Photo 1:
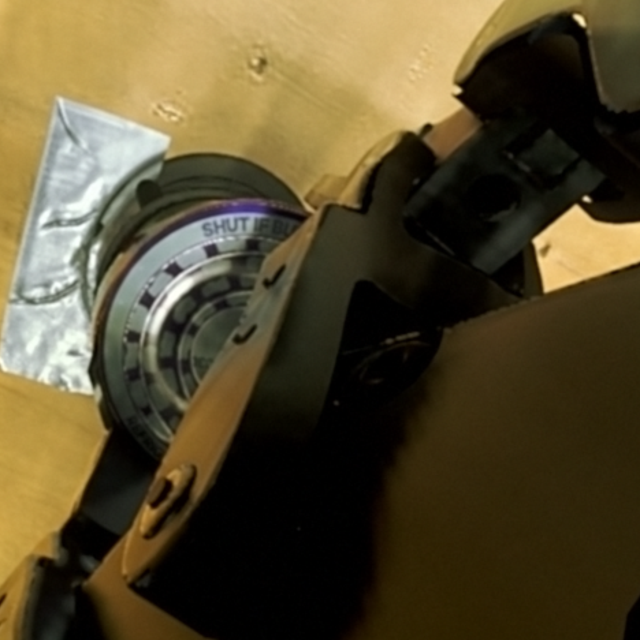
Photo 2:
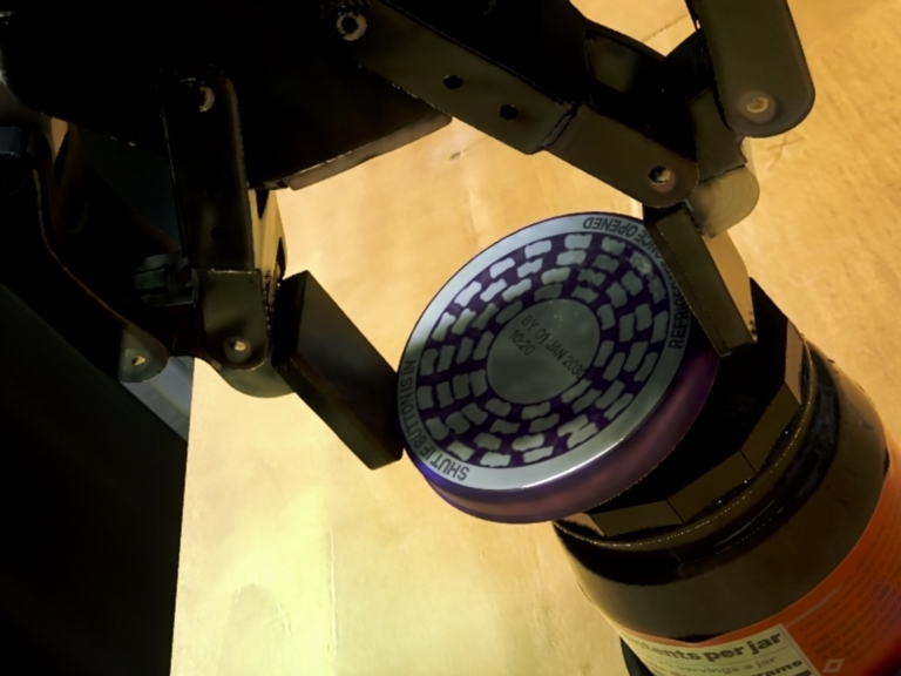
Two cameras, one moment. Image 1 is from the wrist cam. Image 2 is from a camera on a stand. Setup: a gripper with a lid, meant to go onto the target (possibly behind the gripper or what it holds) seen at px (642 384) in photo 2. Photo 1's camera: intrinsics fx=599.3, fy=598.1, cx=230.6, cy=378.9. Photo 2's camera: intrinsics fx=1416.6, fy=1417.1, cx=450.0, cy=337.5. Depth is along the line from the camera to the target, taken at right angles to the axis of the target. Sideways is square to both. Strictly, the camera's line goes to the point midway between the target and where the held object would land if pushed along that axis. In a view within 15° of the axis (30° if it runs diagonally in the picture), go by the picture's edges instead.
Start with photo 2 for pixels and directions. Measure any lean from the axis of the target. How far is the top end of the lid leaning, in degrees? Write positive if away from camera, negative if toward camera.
-8°

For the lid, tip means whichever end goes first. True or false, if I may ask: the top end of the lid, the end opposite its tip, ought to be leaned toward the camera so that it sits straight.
False

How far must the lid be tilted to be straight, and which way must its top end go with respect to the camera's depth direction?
8 degrees, top end away from the camera

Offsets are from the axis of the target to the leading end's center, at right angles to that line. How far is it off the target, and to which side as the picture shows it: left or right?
11.3 mm to the left

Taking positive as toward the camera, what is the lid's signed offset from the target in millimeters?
-6.2 mm
